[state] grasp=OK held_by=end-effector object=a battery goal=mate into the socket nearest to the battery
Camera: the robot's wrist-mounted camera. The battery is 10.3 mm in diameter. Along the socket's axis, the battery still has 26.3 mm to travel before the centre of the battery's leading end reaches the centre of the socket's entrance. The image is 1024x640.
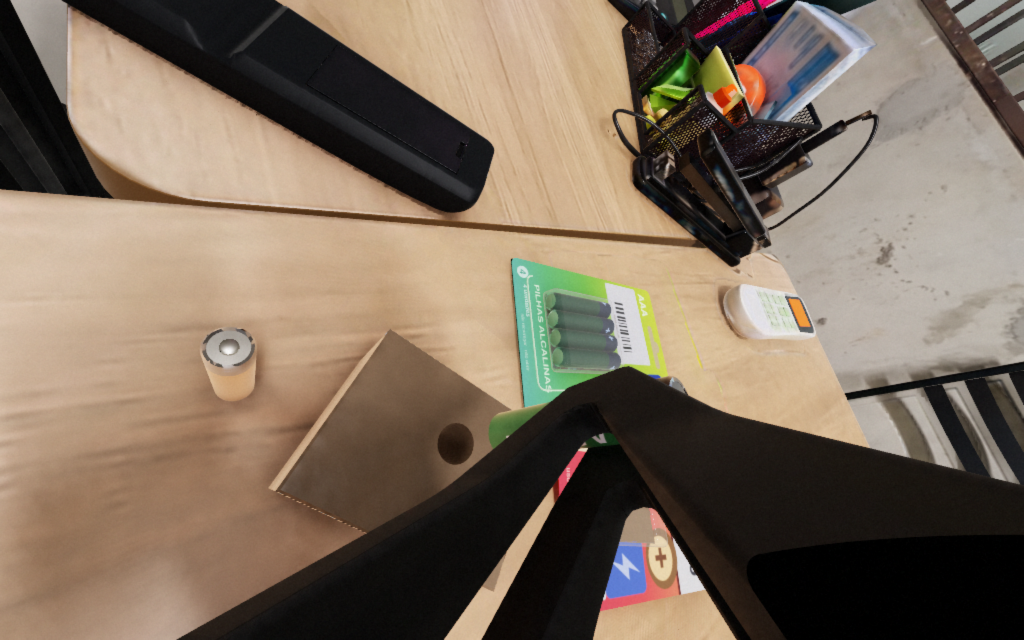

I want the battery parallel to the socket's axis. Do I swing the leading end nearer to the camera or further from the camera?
Further

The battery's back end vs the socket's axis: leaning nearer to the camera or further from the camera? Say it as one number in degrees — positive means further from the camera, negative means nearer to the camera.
12

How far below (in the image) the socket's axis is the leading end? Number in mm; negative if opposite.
0
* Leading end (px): [502, 434]
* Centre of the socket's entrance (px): [456, 443]
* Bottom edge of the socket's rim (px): [458, 464]
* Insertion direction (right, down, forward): [-0.55, 0.34, 0.76]
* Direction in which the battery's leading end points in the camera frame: [-0.72, 0.31, 0.62]
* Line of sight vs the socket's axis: 26°
